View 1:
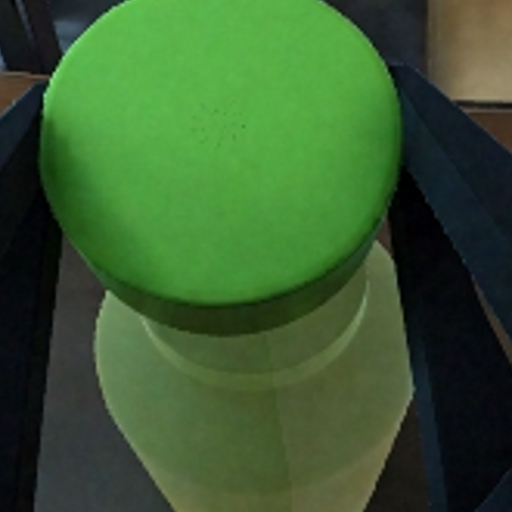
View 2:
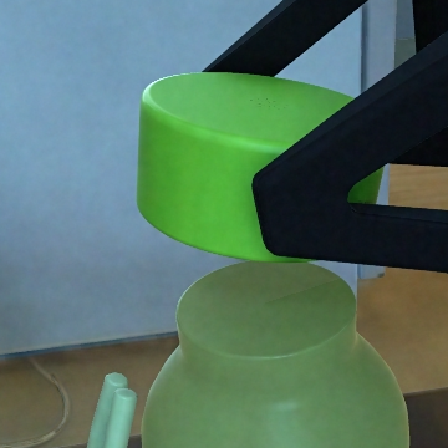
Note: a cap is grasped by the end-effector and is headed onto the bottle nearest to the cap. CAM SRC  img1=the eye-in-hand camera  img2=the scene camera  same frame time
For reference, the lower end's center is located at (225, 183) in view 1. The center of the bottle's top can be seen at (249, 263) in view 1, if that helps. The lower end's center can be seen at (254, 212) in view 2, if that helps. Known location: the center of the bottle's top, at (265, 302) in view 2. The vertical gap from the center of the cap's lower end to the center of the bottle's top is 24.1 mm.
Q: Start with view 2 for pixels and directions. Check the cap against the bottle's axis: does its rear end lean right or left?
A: Right

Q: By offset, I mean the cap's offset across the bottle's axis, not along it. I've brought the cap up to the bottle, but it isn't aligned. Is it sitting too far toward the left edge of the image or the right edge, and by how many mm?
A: The left edge, 1.1 mm

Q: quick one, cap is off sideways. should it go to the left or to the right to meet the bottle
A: to the right

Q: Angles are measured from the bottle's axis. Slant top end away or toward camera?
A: toward

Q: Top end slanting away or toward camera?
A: away

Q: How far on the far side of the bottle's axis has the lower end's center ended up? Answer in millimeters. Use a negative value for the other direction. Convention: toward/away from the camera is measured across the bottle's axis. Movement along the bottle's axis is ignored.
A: -3.0
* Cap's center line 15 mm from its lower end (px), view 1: (220, 144)
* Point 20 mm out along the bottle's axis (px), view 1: (243, 206)
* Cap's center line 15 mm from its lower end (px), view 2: (263, 140)
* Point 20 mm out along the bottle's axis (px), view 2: (260, 223)
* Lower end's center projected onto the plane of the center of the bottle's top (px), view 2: (261, 310)
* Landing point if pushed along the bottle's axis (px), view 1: (234, 255)

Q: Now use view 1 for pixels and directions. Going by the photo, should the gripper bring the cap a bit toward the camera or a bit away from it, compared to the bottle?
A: A bit toward the camera, 2.0 mm.
